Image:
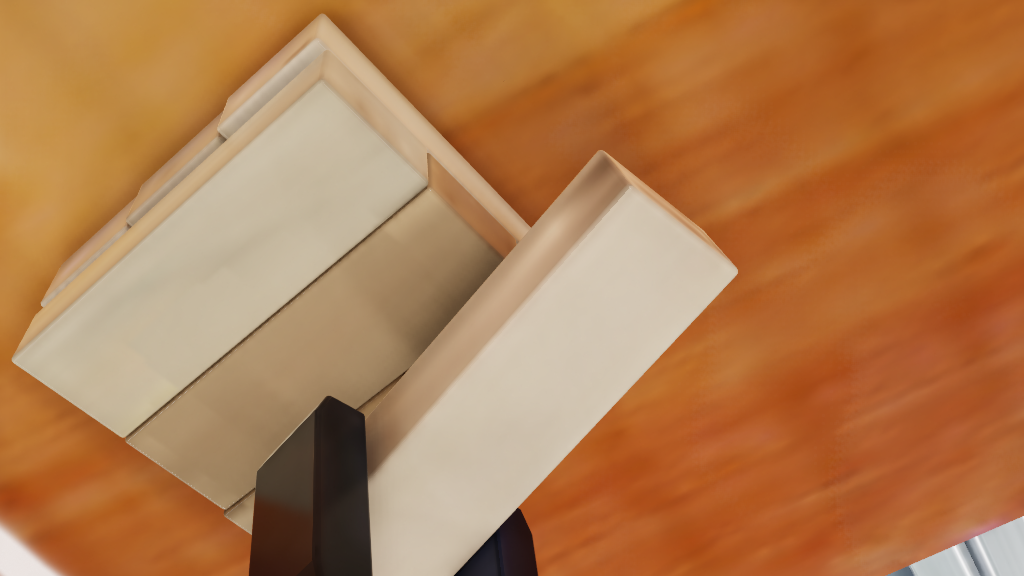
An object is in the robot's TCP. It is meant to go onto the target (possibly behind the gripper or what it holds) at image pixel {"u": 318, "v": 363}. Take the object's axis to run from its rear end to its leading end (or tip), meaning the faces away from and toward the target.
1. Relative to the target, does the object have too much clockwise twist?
No.

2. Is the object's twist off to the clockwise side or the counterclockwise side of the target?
counterclockwise

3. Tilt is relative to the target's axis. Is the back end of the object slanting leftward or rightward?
It slants rightward.

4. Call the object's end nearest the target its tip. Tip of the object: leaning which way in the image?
Left

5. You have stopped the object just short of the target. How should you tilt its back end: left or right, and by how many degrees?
Left, 7°

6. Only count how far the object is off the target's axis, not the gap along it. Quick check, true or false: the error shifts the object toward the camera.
True

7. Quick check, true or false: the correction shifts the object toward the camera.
False

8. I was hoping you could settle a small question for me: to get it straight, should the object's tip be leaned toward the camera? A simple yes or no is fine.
Yes

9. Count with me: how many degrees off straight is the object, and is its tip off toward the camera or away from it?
3 degrees, away from the camera.

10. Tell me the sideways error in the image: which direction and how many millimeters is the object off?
Right, 30.3 mm

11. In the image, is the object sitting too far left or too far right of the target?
Right
